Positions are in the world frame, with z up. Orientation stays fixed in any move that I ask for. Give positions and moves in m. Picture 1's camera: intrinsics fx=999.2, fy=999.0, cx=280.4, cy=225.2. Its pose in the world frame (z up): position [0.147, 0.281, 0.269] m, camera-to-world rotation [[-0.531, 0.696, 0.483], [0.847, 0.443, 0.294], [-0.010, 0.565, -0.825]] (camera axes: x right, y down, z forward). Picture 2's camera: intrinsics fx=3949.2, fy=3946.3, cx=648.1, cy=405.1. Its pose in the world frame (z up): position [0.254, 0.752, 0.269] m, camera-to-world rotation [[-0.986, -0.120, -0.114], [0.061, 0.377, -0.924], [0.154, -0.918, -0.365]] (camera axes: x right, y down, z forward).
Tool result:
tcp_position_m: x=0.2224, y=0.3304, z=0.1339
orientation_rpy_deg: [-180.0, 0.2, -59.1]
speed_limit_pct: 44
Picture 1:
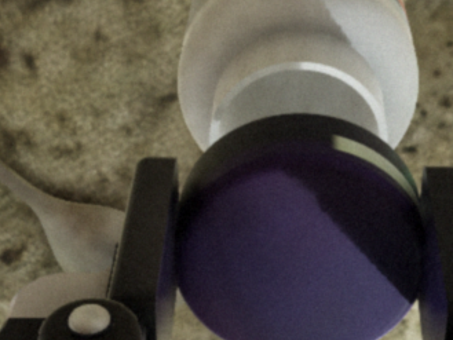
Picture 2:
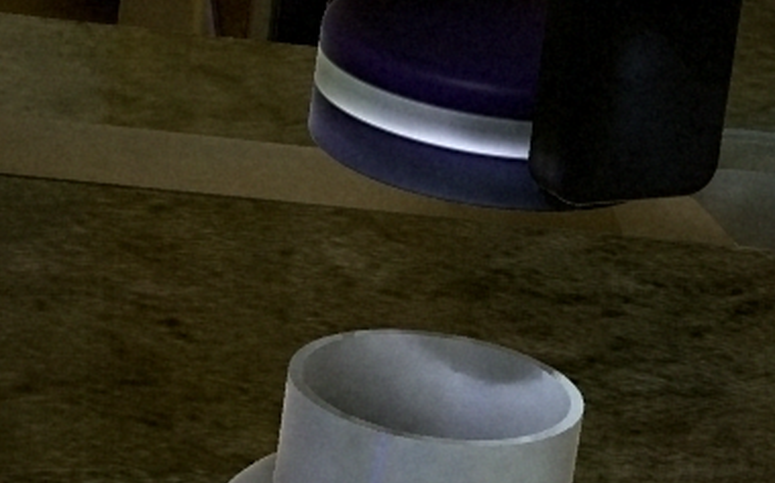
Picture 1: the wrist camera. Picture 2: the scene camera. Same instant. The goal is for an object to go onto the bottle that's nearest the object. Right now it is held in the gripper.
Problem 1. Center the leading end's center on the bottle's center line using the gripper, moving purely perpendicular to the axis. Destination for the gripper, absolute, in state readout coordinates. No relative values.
x=0.2241, y=0.3314, z=0.1339
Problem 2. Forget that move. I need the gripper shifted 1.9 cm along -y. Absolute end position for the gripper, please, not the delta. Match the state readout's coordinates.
x=0.2224, y=0.3114, z=0.1339
